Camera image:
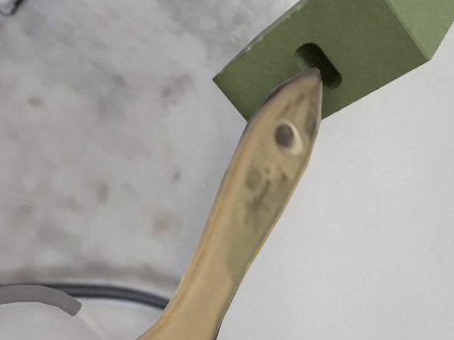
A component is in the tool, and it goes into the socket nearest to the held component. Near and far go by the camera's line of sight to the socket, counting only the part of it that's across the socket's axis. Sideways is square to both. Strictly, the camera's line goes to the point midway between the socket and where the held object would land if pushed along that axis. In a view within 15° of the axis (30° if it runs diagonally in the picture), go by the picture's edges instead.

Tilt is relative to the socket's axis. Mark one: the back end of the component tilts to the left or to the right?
right
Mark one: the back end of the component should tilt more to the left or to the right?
left
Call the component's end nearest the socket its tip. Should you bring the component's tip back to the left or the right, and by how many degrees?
The right, 10°
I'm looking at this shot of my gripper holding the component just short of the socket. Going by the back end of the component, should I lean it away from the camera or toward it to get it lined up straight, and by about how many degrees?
Toward the camera, 6°
